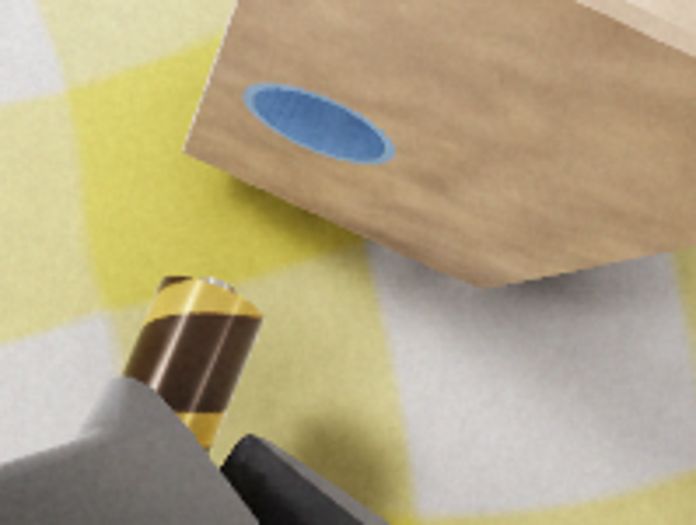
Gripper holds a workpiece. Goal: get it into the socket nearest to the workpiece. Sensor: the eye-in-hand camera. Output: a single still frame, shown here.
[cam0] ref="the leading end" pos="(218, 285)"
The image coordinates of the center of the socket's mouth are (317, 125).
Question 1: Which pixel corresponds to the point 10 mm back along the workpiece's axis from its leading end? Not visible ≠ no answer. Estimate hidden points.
(177, 383)
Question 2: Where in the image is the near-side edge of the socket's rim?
(329, 102)
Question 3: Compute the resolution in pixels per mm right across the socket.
12.0
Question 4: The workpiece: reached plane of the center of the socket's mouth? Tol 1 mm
No
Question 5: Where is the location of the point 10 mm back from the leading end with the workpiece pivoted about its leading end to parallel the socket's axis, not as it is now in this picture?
(172, 383)
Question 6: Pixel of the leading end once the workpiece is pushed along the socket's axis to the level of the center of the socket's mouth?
(283, 143)
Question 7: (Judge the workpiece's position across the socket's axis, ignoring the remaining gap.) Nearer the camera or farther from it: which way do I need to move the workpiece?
Nearer the camera.
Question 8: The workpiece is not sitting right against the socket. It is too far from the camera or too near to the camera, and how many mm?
Too far from the camera, by 8.0 mm.
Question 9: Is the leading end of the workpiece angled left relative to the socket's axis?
Yes
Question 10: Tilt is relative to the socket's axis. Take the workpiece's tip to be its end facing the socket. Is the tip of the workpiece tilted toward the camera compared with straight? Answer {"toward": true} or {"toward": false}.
{"toward": false}
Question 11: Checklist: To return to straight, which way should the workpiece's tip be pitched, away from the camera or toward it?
The tip should be pitched 9.4° toward the camera.
